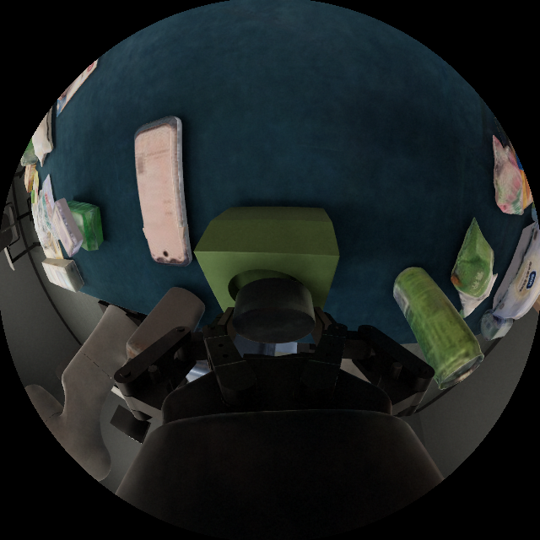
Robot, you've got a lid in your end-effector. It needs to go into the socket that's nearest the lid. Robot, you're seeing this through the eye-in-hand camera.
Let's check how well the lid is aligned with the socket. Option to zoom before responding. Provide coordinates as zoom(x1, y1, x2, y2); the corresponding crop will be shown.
zoom(180, 180, 370, 370)
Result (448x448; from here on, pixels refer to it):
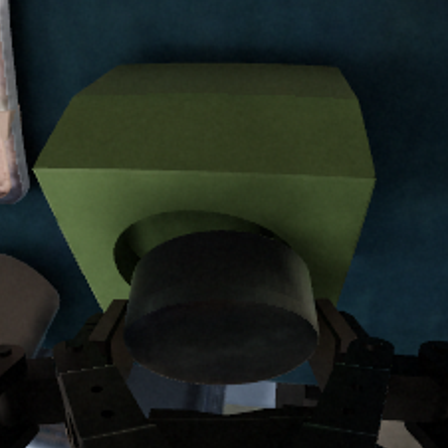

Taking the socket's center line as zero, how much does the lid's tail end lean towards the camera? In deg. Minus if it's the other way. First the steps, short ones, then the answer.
Leading end at (221, 287)
20 mm back along its center line: (221, 339)
If it were straight, that would be at (215, 340)
The difference has a component of 1.3 px towards the camera
At about 1.28 px/mm, that's 1.3 / 1.28 = 1.0 mm
Its tail end leans asin(1.0 / 20) = 3° that way, so its leading end points away from the camera
So: +3

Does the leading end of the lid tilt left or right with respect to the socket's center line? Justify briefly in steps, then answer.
Leading end at (221, 287)
20 mm back along its center line: (221, 339)
If it were straight, that would be at (215, 340)
The difference has a component of 6.5 px right
At about 3.15 px/mm, that's 6.5 / 3.15 = 2.1 mm
Its tail end leans asin(2.1 / 20) = 6° that way, so its leading end points left
So: left

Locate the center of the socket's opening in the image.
(206, 273)

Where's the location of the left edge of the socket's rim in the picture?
(113, 260)

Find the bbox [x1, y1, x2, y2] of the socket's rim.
[113, 210, 301, 317]

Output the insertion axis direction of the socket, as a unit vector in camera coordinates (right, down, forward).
[0.11, -0.75, 0.65]

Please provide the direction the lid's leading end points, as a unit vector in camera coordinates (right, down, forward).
[0.00, -0.72, 0.69]

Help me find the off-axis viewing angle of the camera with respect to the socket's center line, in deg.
57°

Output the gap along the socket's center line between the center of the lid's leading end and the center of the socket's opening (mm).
6.0 mm

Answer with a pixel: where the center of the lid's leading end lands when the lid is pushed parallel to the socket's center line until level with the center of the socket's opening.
(222, 273)

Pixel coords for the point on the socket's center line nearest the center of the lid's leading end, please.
(204, 287)
